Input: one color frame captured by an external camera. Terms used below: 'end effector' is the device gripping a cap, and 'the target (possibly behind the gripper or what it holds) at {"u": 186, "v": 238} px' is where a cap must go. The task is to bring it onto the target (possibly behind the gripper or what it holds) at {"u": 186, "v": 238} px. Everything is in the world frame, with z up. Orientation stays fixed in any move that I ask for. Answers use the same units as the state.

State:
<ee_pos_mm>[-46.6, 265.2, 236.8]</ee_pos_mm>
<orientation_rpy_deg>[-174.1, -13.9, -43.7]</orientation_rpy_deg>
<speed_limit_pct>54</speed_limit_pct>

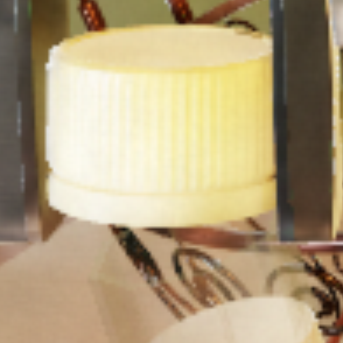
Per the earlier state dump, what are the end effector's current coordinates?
[-46.6, 265.2, 236.8]
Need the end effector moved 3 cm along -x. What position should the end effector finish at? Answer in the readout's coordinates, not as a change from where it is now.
[-76.6, 265.2, 236.8]
